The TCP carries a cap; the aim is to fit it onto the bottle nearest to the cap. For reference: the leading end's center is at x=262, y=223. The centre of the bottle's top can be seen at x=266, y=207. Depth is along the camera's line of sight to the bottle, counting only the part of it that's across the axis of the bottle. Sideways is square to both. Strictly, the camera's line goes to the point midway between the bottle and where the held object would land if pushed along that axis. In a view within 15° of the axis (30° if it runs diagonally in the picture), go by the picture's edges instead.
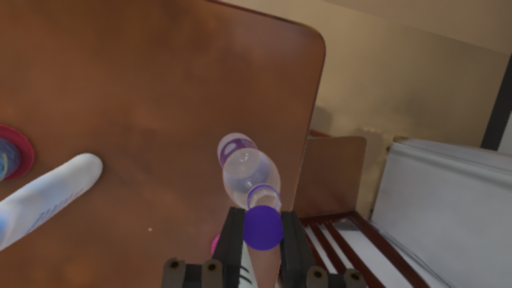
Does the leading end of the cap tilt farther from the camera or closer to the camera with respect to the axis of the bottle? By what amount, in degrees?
Farther, 6°
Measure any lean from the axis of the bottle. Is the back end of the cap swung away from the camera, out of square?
No
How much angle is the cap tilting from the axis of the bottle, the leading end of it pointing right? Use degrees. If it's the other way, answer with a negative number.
+12
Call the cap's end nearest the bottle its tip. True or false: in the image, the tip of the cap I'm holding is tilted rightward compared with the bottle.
True
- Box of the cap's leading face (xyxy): [241, 204, 282, 242]
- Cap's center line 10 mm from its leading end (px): x=262, y=231
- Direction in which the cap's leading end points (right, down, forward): [0.02, -0.21, 0.98]
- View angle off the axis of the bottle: 31°
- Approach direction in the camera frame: [-0.21, -0.21, 0.96]
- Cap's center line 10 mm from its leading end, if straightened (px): x=265, y=231
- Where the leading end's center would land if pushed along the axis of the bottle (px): x=256, y=210
